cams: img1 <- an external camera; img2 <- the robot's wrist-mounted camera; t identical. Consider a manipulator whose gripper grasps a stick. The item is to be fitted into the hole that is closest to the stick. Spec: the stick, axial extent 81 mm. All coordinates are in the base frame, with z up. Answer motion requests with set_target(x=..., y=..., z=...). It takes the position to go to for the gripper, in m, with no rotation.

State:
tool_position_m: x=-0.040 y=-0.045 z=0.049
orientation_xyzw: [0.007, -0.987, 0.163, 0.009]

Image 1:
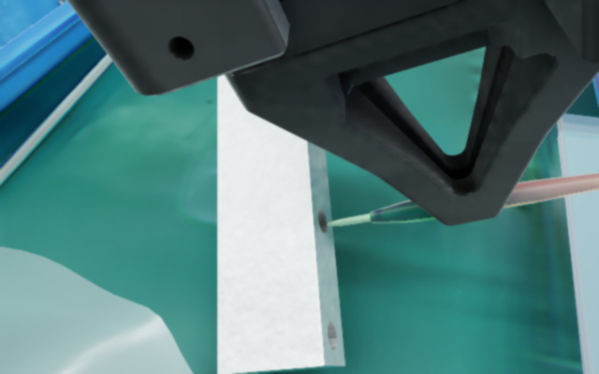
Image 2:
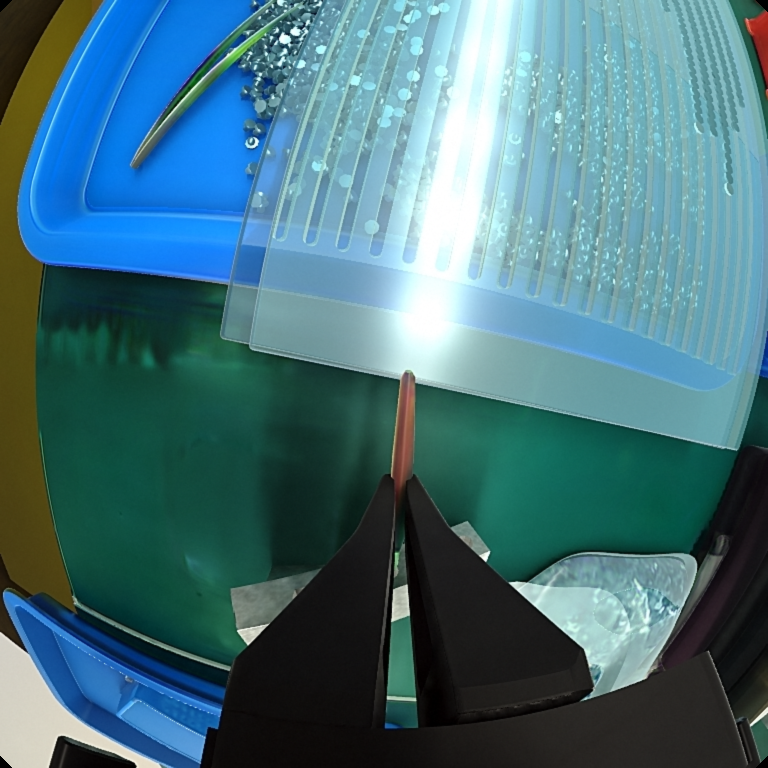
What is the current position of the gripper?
x=-0.040 y=-0.045 z=0.049
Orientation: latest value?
[0.007, -0.987, 0.163, 0.009]
